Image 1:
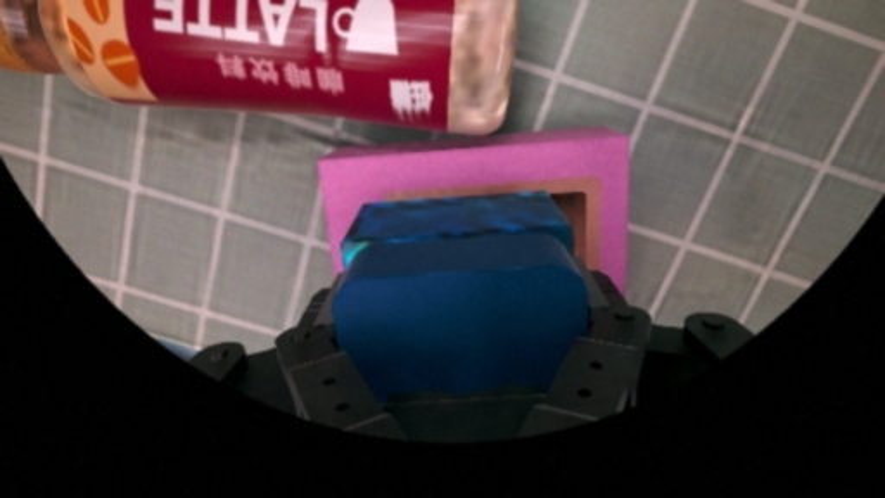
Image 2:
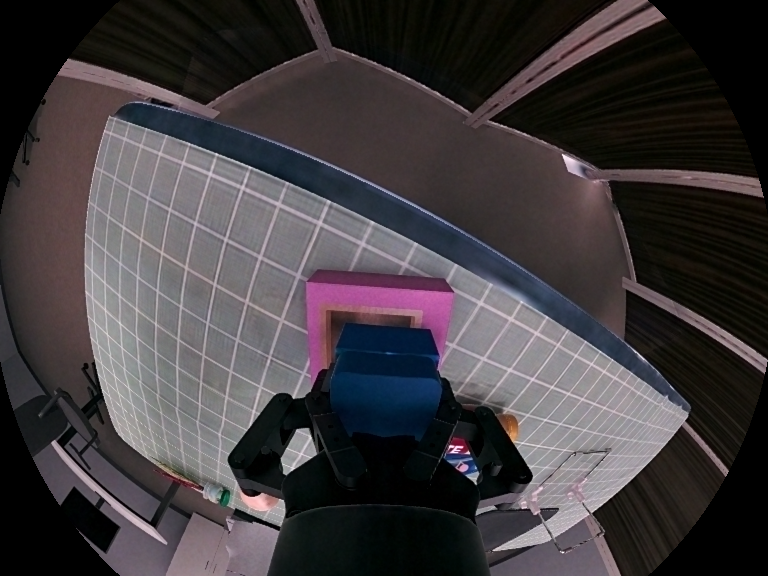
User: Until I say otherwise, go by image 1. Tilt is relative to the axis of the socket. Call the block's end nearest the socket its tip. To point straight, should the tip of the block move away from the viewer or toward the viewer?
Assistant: away
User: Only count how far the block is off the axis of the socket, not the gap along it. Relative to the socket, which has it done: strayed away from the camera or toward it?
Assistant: toward
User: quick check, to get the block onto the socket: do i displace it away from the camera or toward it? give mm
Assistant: away from the camera, 5.3 mm
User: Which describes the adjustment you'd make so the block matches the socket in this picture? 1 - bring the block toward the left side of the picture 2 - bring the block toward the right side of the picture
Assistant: 2
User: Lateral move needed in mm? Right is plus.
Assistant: 13.0 mm
